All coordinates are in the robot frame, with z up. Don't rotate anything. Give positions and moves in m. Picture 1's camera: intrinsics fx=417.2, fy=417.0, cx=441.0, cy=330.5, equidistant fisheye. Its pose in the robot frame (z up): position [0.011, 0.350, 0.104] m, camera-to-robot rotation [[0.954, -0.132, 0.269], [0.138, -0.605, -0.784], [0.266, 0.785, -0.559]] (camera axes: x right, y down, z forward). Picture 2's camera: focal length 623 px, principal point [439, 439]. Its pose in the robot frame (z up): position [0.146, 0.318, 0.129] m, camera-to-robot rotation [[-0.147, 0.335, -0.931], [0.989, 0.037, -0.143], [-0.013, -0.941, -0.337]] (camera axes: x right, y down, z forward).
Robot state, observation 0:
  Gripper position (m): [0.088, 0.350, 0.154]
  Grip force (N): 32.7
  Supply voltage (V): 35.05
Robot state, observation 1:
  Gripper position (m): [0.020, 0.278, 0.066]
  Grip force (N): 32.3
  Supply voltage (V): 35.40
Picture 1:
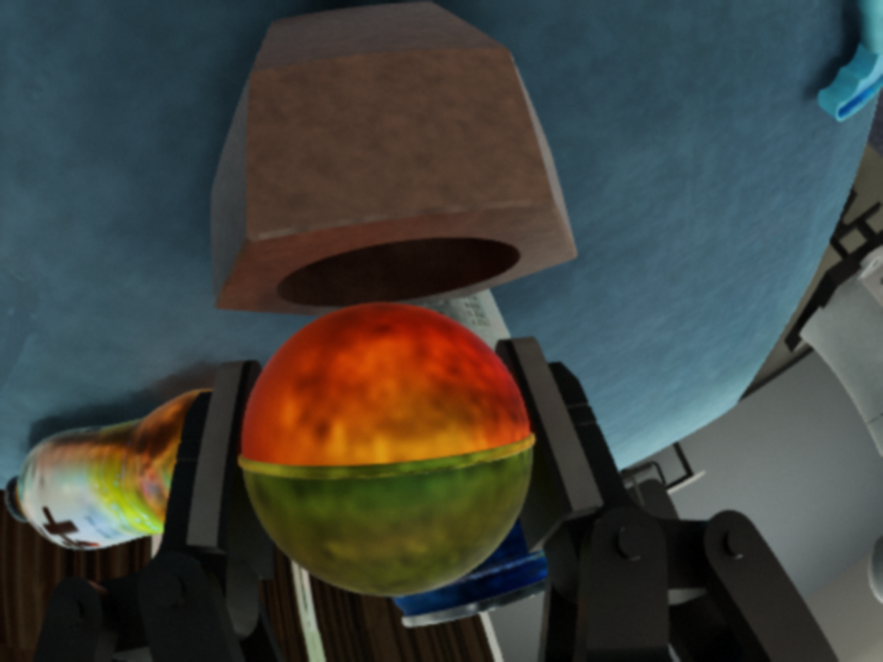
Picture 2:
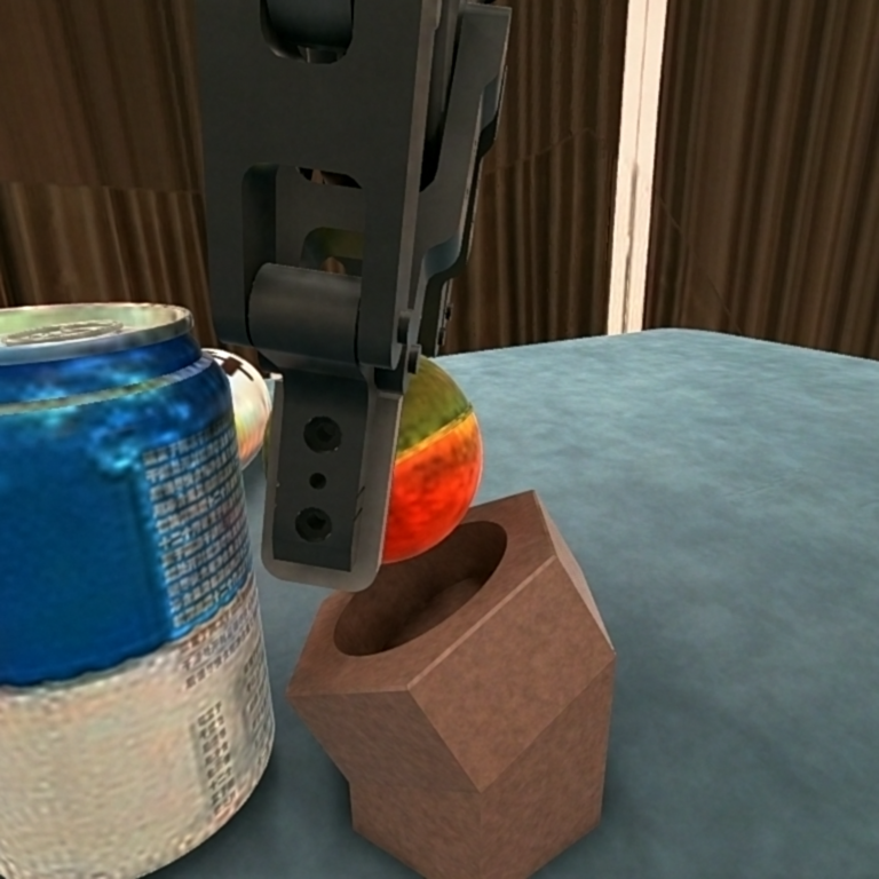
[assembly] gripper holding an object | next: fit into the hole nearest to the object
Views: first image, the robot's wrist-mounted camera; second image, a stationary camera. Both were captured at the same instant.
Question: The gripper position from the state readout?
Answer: [0.020, 0.278, 0.066]
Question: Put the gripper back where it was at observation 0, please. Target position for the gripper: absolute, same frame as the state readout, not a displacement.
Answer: [0.088, 0.350, 0.154]
